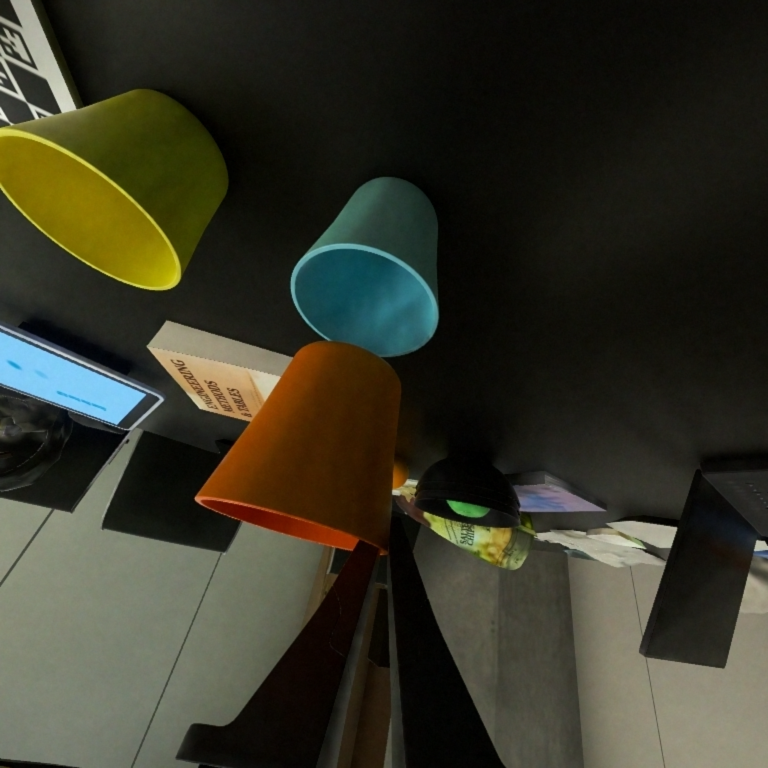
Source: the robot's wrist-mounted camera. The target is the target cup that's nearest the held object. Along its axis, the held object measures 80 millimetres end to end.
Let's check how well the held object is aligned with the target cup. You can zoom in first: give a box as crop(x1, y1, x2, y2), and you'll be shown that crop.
crop(210, 130, 610, 530)
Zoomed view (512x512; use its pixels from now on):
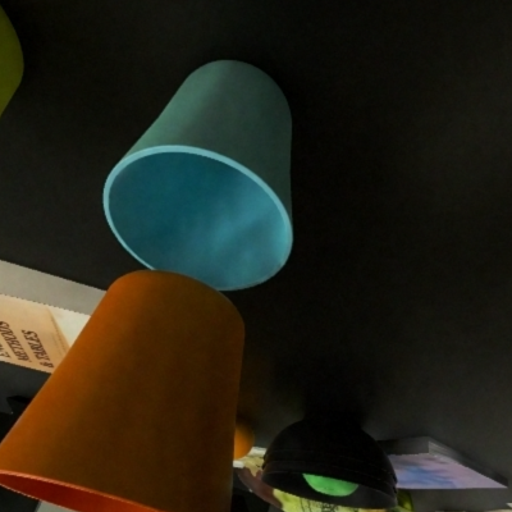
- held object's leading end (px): x=178, y=312
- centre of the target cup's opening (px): x=196, y=232
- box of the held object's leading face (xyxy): [115, 266, 242, 347]
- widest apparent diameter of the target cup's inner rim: 185 px
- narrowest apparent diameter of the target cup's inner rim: 125 px
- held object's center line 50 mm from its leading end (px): x=139, y=422
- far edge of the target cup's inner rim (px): x=181, y=281
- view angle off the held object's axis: 57.2°
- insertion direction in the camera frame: [0.21, -0.84, 0.49]
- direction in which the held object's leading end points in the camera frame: [0.22, -0.81, 0.54]
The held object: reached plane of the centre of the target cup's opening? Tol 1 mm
no
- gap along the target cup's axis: 25.8 mm
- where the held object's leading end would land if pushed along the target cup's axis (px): x=193, y=266
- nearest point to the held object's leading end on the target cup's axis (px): x=179, y=282
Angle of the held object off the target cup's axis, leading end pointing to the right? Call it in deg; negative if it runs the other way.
1.5
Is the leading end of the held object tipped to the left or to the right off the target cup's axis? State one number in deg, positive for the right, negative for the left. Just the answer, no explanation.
1.5
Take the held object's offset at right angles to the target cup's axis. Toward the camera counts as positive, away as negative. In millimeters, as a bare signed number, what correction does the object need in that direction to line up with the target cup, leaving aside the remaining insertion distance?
22.3
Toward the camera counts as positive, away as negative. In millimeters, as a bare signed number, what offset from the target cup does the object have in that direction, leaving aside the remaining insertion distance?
-22.3
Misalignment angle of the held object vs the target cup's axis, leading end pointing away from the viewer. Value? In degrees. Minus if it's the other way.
3.2
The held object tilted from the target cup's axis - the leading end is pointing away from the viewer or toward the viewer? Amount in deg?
away, 3.2°
